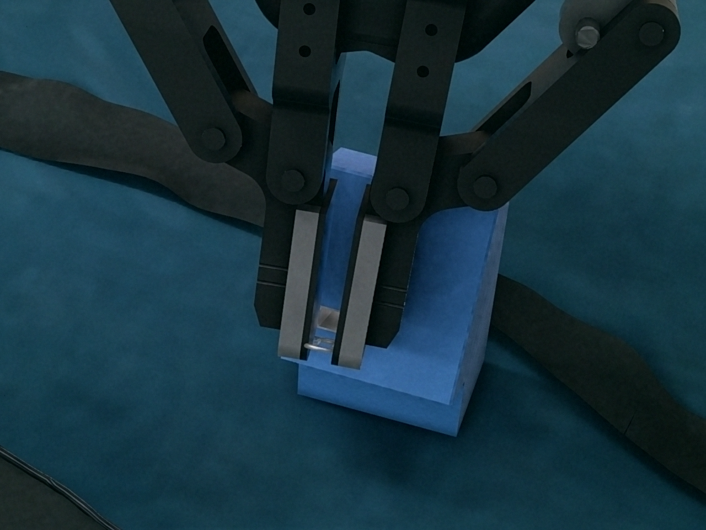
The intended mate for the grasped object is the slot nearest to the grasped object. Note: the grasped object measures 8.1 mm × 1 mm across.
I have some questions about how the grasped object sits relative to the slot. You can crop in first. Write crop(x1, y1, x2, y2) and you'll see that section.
crop(280, 280, 400, 400)
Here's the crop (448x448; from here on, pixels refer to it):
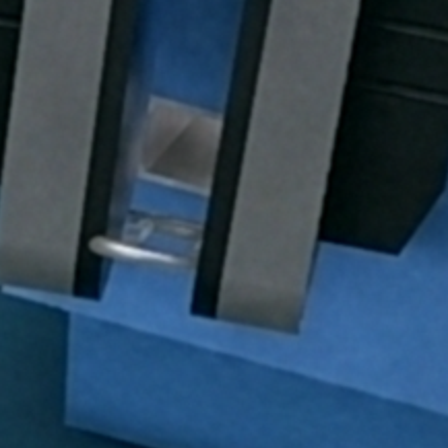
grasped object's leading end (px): (179, 224)
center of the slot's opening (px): (227, 158)
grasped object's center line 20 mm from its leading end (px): (158, 245)
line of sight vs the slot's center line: 19.5°
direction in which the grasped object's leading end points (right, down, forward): [0.05, -0.02, 1.00]
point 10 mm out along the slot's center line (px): (193, 198)
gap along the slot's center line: 10.8 mm
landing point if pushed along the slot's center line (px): (216, 180)
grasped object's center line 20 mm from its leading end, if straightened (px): (106, 311)

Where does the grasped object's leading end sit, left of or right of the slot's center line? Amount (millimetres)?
0.8 mm left

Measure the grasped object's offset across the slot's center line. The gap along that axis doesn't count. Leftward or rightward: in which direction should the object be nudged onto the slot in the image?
Rightward

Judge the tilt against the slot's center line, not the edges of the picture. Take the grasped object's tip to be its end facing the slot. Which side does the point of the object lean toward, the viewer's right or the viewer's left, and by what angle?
The viewer's left, 8.9°

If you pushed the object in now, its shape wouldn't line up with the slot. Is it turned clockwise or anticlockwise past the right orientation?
It's turned anticlockwise past it.

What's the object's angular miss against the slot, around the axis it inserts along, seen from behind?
2.6 degrees counterclockwise

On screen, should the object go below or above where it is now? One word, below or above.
above

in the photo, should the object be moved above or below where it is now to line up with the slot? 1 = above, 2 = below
1

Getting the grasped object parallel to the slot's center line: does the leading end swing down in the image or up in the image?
up

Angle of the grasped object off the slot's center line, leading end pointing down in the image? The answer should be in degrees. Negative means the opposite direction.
12.0
